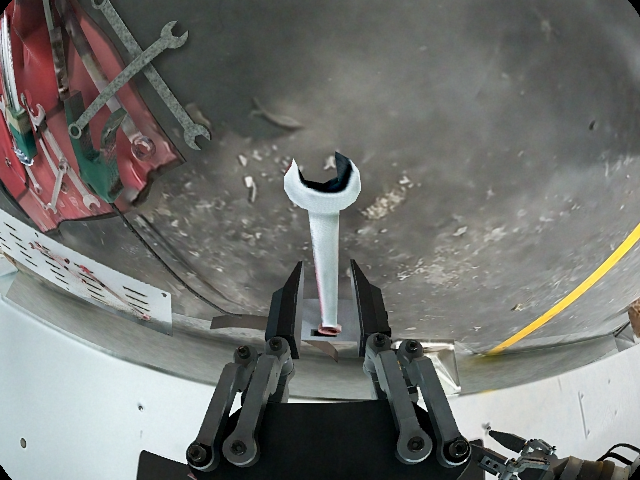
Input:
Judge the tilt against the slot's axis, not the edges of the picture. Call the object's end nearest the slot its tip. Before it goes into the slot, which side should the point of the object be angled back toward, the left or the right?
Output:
It should be angled back toward the right.
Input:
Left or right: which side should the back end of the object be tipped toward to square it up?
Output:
Left
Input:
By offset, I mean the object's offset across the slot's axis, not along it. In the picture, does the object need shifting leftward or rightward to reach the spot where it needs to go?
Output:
It needs shifting leftward.
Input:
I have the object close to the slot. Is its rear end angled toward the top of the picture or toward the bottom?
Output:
Top
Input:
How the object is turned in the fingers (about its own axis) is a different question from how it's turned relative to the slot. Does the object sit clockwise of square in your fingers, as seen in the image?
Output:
Yes
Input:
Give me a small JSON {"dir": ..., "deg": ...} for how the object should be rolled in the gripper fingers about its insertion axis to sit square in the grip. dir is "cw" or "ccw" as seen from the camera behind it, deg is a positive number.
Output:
{"dir": "ccw", "deg": 4.9}
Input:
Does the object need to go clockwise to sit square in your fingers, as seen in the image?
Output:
No
